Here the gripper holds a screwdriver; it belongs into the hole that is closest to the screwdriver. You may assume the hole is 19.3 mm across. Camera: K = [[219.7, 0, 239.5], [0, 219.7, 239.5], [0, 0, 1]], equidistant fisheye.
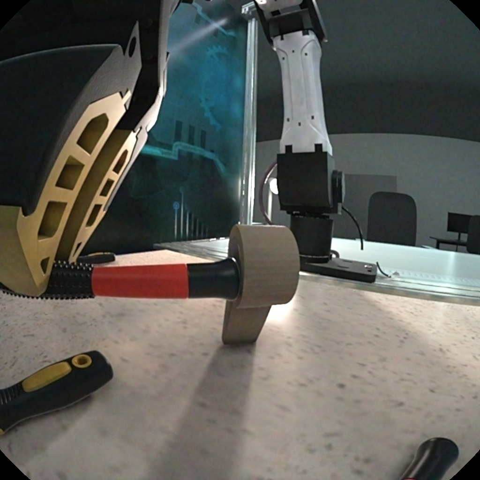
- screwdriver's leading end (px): [234, 279]
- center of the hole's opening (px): [234, 266]
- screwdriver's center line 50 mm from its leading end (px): [92, 281]
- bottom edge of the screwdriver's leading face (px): [235, 300]
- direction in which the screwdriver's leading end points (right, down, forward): [0.94, 0.00, 0.34]
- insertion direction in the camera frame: [0.97, 0.02, 0.23]
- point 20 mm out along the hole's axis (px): [180, 266]
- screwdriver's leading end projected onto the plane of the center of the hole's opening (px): [236, 278]
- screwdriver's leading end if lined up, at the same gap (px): [232, 266]

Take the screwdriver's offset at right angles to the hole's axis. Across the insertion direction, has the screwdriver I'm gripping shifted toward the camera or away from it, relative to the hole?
It has shifted toward the camera.

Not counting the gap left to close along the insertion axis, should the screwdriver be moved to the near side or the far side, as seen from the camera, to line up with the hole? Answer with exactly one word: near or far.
far

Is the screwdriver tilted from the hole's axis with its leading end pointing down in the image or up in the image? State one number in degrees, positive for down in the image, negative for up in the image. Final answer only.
-2

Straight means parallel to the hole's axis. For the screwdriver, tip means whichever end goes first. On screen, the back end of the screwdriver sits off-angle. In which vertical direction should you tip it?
Up

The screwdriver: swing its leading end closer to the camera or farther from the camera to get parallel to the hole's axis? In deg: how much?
closer, 7°

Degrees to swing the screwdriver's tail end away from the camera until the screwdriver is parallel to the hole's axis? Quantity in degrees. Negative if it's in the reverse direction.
7
